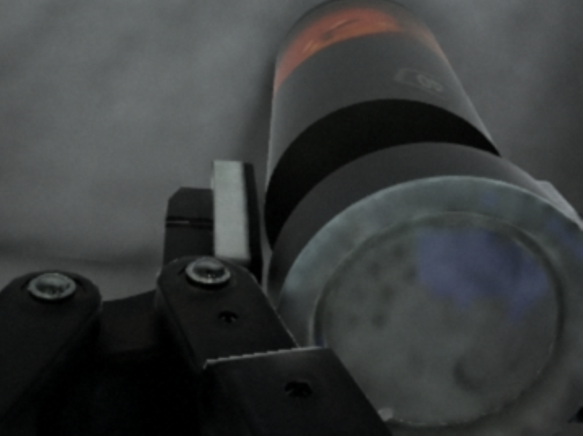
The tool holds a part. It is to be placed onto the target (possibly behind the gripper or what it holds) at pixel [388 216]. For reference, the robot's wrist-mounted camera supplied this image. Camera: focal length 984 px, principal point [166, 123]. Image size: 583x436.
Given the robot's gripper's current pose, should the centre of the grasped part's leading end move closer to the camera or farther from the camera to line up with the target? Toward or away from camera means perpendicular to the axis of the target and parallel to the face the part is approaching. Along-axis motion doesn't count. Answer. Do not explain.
Farther

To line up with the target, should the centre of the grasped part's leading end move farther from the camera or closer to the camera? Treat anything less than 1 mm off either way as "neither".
Farther

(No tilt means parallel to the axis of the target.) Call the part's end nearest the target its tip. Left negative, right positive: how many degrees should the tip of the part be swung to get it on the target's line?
6°
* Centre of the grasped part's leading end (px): [420, 286]
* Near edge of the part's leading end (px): [391, 146]
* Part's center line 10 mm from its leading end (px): [438, 324]
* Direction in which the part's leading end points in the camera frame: [0.03, -0.31, 0.95]
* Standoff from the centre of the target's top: 31 mm
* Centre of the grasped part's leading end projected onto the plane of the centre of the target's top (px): [398, 193]
